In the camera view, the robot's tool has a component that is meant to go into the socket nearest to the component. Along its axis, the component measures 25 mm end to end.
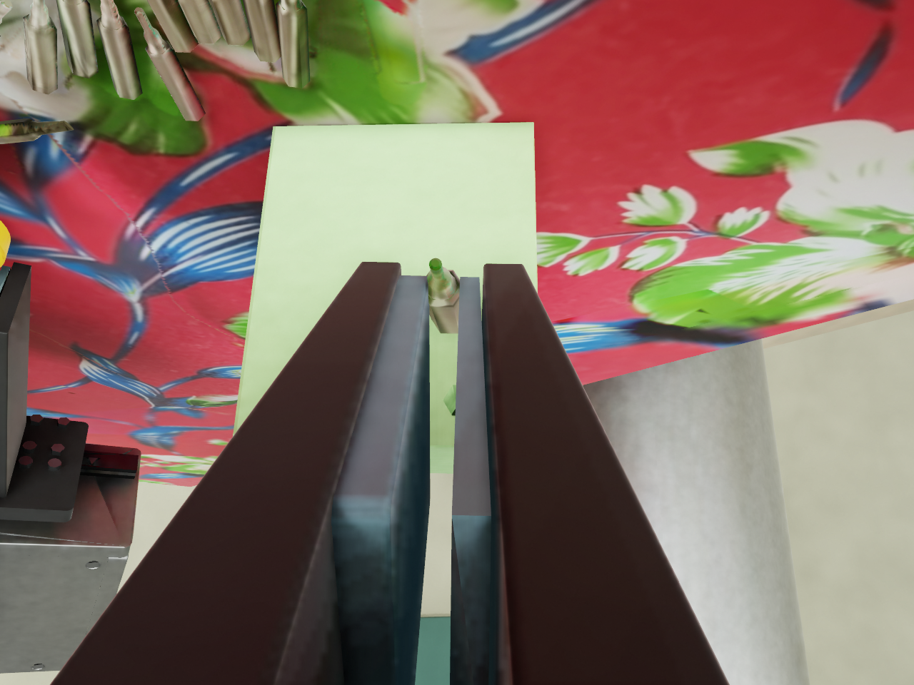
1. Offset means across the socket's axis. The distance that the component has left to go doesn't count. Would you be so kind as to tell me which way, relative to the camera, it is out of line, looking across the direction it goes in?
Away from the camera
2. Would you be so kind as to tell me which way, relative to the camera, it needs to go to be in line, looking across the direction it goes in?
Toward the camera
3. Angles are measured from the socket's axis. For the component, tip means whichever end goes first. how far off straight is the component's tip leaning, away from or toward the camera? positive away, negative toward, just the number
+9°
